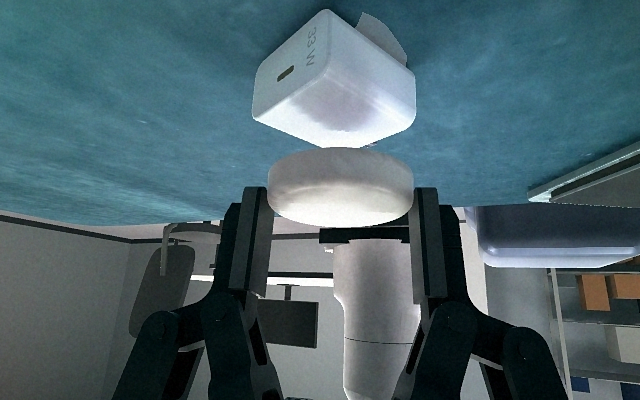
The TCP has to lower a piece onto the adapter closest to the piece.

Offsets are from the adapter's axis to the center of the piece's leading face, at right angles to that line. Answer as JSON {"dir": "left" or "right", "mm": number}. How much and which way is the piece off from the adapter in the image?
{"dir": "right", "mm": 4}

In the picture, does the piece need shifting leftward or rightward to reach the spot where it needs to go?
It needs shifting leftward.

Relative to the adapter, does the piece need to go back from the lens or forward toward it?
Back from the lens, 5 mm.

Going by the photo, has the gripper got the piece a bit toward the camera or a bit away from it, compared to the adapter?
A bit toward the camera, 5 mm.

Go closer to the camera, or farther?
Farther.

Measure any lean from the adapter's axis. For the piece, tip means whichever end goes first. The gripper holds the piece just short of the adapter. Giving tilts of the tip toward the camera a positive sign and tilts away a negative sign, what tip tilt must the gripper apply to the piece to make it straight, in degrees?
+3°

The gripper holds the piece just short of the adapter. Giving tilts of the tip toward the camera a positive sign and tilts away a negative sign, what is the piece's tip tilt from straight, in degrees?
-3°

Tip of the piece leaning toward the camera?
No
